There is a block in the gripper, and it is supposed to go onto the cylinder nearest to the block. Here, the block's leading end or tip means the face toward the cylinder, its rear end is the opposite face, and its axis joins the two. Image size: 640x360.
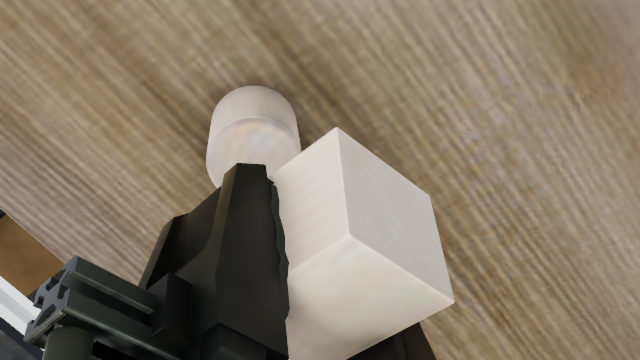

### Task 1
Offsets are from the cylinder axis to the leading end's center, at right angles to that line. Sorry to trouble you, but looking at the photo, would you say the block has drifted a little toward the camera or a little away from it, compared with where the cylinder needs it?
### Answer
toward

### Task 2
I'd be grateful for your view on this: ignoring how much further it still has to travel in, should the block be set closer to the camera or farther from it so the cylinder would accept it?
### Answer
farther

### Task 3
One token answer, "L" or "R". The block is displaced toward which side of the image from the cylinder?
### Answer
R

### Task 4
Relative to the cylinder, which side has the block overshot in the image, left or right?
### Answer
Right

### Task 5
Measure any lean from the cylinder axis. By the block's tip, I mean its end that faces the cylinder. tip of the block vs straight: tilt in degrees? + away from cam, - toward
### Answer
-19.8°

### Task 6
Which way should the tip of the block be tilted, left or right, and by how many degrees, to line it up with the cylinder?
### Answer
Left, 2.9 degrees
